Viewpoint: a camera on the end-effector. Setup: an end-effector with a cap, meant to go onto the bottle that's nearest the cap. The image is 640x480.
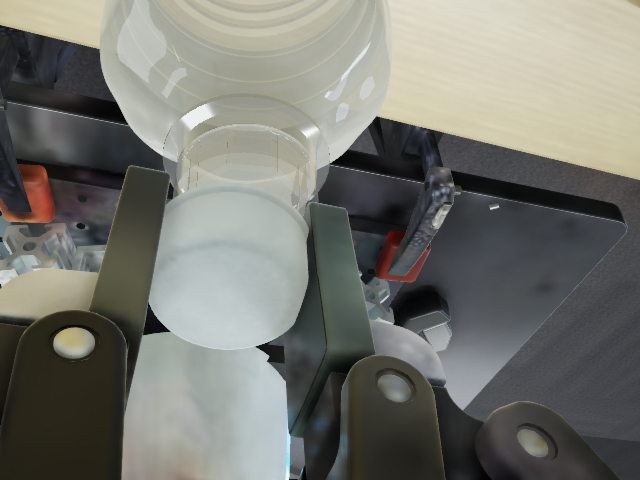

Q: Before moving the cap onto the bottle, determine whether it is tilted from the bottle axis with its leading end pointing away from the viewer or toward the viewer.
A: away

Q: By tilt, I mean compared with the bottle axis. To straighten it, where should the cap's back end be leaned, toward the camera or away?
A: It should be leaned away from the camera.

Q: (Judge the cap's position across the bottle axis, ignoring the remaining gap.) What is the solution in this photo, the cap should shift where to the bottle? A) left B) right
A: B

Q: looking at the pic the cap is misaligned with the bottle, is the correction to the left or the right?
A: to the right

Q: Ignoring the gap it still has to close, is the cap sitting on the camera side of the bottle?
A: No

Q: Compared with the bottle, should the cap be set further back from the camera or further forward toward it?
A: Further forward
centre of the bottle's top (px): (246, 208)
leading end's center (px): (231, 250)
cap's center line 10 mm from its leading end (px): (229, 288)
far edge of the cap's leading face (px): (229, 309)
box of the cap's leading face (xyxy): [147, 181, 312, 309]
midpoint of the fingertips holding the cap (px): (231, 231)
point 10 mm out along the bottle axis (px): (245, 252)
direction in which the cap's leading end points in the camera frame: [-0.07, -0.61, 0.79]
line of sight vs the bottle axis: 46°
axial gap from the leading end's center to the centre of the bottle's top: 4.0 mm
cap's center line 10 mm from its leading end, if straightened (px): (229, 296)
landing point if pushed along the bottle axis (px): (231, 233)
